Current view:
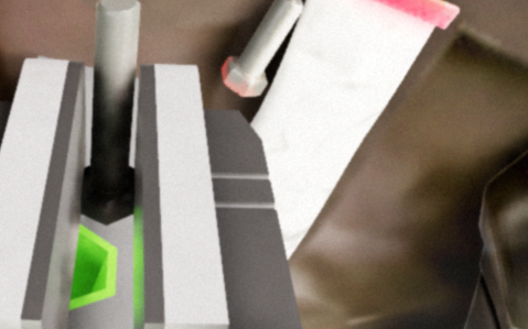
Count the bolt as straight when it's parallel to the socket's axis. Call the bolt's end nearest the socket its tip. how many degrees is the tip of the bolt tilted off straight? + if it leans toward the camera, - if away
+5°
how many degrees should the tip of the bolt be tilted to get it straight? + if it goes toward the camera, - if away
-5°
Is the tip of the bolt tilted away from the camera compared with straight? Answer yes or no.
no
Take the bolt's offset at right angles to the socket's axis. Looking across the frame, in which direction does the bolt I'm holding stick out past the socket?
To the right.
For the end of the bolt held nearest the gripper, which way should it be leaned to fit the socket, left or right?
right
